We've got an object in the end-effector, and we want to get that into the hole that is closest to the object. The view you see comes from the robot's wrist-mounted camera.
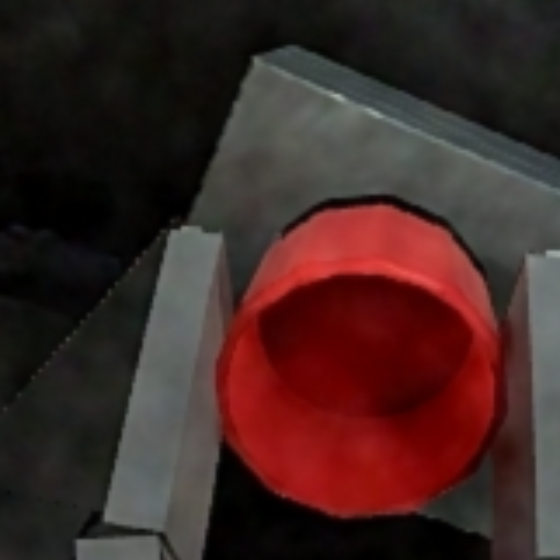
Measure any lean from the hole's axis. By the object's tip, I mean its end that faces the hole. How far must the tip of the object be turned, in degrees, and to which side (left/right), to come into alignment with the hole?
4 degrees, right
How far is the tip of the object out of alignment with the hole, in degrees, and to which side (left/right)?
4 degrees, left
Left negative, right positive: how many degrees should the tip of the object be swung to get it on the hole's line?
4°
